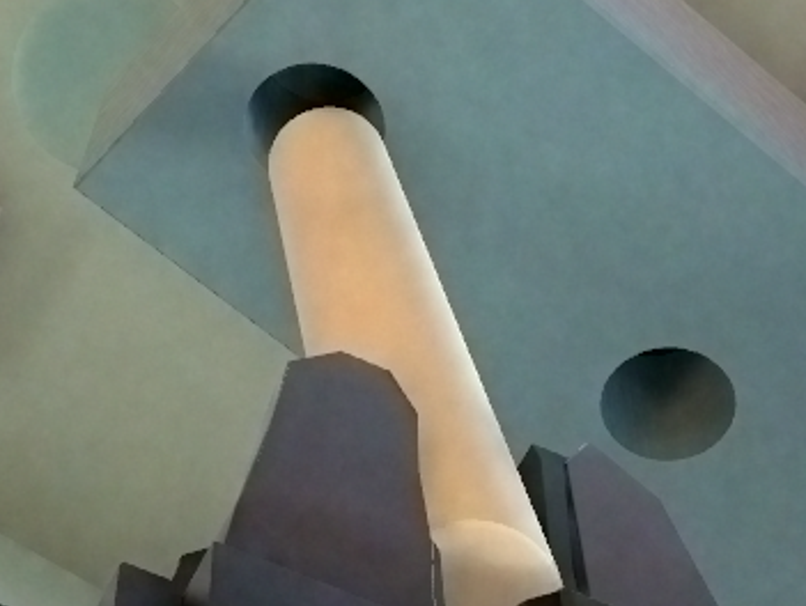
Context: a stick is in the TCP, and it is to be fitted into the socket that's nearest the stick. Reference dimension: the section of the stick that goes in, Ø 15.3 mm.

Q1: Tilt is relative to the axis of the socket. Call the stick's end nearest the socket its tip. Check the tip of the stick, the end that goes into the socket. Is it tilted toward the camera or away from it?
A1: Away from it

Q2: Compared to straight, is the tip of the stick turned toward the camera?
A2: No

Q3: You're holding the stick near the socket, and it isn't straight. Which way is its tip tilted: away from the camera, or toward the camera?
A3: away

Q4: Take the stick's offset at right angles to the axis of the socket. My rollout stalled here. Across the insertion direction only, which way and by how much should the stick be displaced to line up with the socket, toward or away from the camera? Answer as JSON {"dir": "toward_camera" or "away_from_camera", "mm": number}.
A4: {"dir": "toward_camera", "mm": 1.1}

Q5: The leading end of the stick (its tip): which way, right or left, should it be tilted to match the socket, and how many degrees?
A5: Right, 7°

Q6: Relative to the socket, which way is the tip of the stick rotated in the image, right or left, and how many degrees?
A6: Left, 7 degrees

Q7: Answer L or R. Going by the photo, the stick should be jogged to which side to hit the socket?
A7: L

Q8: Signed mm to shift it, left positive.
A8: 2.2 mm

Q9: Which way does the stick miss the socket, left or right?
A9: right
